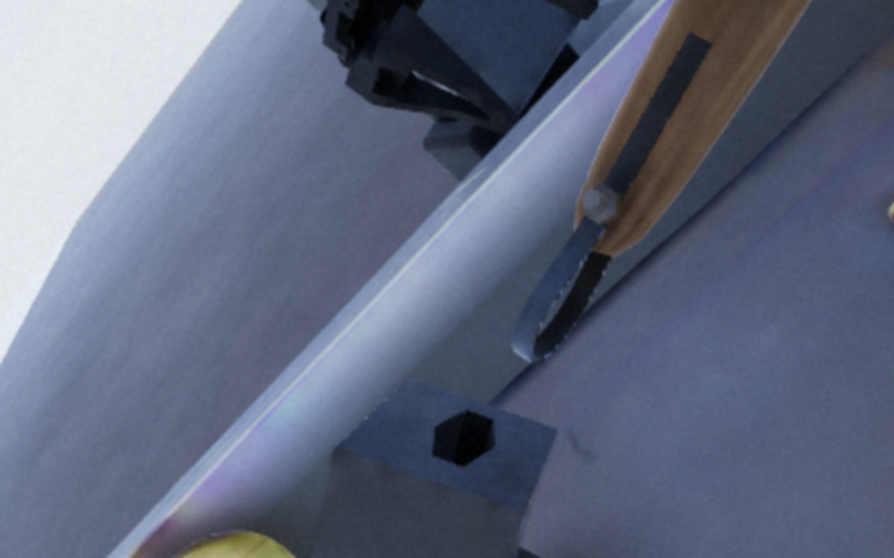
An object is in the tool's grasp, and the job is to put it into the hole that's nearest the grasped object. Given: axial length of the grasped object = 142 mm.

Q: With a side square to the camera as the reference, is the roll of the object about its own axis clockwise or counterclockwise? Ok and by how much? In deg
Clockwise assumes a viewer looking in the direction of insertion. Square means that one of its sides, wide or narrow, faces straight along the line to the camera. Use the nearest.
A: 17 degrees clockwise
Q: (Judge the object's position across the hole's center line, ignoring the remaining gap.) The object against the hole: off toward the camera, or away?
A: toward the camera
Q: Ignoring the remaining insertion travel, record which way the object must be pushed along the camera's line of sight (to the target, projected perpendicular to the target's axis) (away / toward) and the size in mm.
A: Away, 5.9 mm
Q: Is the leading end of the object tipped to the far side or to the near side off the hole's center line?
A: Near side
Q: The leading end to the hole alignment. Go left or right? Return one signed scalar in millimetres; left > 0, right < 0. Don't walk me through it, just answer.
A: 7.2
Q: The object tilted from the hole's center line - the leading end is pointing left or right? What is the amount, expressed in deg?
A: 14 degrees left
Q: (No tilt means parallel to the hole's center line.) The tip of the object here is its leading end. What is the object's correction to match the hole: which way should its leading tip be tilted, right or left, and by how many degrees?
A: Right, 14 degrees
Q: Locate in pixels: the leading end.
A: (526, 358)
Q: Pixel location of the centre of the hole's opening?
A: (464, 436)
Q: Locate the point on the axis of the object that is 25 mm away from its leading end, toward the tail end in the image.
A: (599, 237)
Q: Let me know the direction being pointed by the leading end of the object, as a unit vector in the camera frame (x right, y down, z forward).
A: [-0.50, 0.82, 0.28]
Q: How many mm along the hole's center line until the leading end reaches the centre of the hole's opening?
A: 21.7 mm
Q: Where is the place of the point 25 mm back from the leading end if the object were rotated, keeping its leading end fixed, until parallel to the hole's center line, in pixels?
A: (565, 224)
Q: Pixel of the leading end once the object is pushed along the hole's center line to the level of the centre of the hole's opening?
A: (496, 459)
